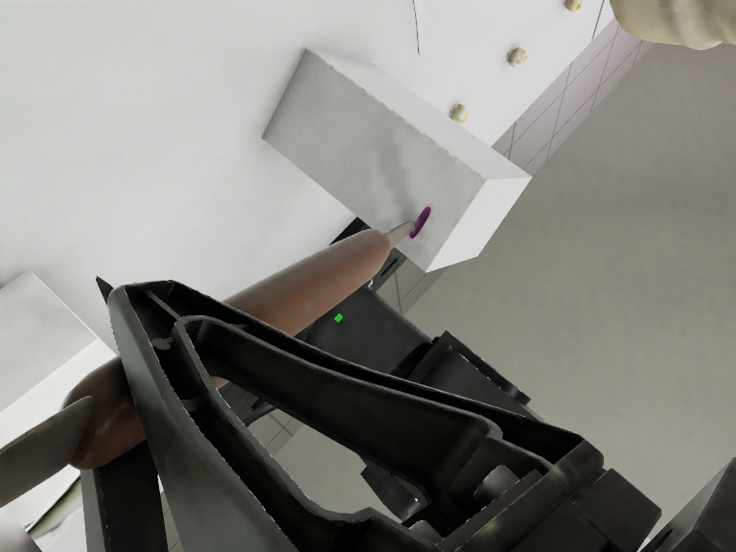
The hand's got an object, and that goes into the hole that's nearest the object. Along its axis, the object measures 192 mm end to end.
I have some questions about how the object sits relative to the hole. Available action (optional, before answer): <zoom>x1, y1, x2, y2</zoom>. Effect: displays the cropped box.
<zoom>340, 170, 460, 290</zoom>
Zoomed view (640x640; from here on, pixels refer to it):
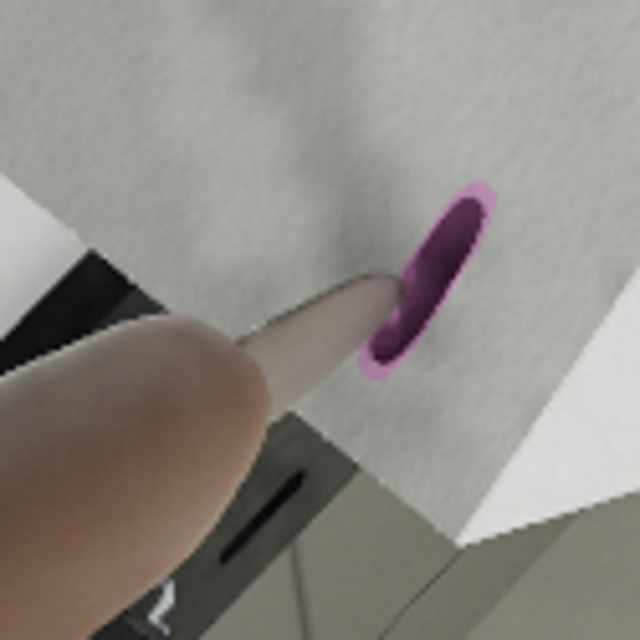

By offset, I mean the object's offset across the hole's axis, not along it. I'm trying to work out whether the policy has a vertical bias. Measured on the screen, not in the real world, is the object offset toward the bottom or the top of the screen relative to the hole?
Bottom

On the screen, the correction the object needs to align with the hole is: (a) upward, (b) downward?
(a) upward

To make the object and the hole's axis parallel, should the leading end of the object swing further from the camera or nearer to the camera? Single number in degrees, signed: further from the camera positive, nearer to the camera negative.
-7

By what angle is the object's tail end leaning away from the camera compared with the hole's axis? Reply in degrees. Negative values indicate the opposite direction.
-7

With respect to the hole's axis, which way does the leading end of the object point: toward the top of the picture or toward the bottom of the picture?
Up

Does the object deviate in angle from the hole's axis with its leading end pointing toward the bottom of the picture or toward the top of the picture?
Up

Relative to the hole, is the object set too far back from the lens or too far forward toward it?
Too far back from the lens, 2.5 mm.

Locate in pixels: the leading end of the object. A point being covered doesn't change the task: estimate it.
[395, 300]

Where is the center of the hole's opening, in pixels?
[426, 281]

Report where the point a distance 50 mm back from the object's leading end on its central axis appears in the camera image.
[132, 458]

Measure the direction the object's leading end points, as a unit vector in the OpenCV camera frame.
[0.35, -0.24, 0.90]

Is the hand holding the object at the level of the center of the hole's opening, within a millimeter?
Yes

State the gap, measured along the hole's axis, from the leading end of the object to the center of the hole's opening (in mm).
0.1 mm

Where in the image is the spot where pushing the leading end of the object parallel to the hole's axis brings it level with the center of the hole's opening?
[395, 300]

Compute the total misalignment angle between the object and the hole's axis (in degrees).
10°
